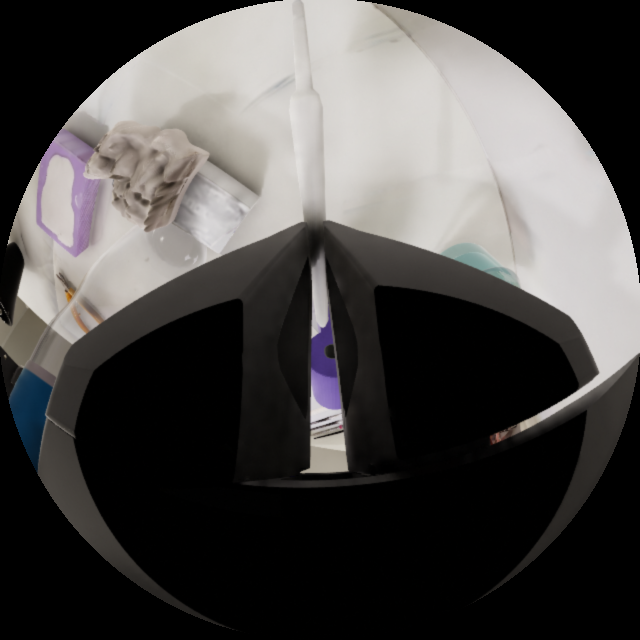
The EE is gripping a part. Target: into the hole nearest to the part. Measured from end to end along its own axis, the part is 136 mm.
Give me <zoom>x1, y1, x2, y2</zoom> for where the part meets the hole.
<zoom>290, 280, 400, 390</zoom>
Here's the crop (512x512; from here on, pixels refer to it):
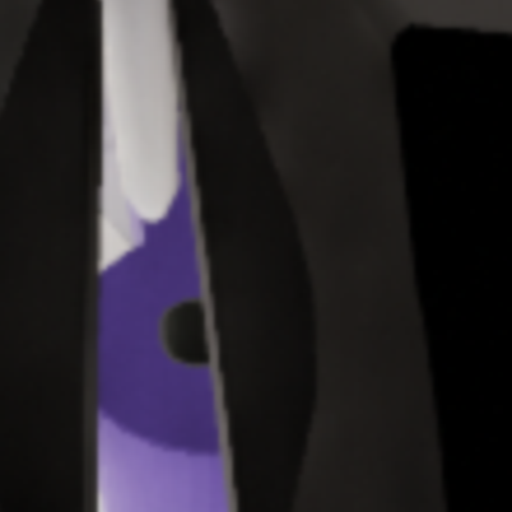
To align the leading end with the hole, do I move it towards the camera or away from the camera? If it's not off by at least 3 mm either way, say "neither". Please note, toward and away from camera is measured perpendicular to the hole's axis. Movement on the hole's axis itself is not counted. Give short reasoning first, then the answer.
Leading end at (152, 212), hole at (210, 330)
Gap along the axis ≈ 19.7 mm
Pushed straight in, it lands at (160, 326)
Its miss has a component of 6.7 px away from the camera
Scale that way ≈ 6.87 px/mm
Offset = 6.7 / 6.87 = 1.0 mm
So: neither
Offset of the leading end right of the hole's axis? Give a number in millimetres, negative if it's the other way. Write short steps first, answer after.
Leading end at (152, 212), hole at (210, 330)
Gap along the axis ≈ 19.7 mm
Pushed straight in, it lands at (160, 326)
Its miss has a component of 49.3 px left
Scale that way ≈ 8.55 px/mm
Offset = 49.3 / 8.55 = 5.8 mm
So: -5.8
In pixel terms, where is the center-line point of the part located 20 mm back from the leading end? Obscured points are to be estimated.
(141, 56)
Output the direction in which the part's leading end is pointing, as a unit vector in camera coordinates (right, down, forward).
[0.06, 0.72, 0.69]
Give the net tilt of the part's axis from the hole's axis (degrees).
2°
